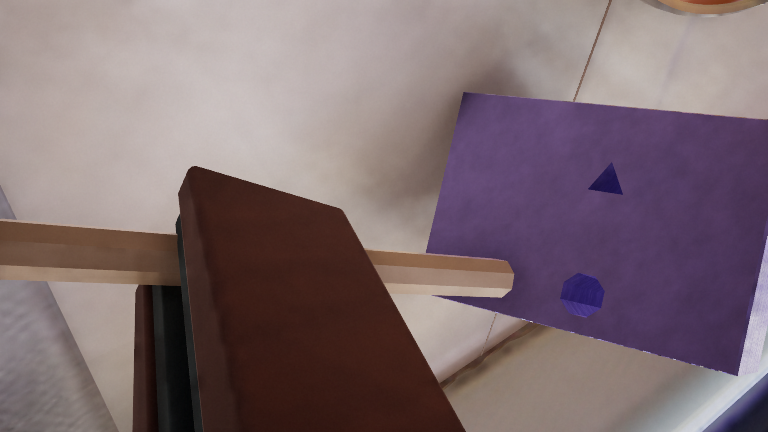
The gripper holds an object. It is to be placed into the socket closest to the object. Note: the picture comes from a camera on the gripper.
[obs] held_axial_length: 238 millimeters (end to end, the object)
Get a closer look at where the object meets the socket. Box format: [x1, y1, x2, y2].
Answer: [400, 152, 680, 432]
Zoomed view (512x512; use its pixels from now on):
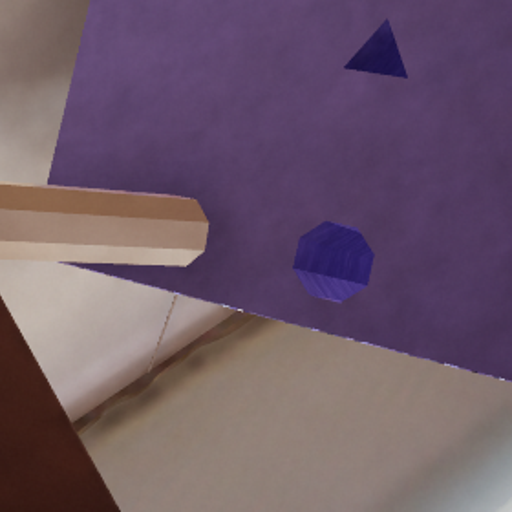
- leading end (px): [180, 230]
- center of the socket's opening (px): [333, 261]
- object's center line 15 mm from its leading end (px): [70, 224]
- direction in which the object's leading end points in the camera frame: [0.74, 0.09, 0.67]
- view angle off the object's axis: 39°
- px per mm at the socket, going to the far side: 9.2
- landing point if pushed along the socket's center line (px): [272, 253]
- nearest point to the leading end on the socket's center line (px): [250, 239]
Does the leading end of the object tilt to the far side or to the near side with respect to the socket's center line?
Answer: near side
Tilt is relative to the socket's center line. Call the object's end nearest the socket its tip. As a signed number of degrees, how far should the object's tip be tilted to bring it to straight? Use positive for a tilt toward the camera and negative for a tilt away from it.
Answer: -16°
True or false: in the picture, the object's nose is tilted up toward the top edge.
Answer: True
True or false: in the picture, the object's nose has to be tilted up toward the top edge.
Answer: False
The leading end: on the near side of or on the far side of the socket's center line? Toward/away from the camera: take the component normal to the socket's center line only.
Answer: far side
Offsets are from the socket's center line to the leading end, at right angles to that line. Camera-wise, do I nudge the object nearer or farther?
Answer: nearer
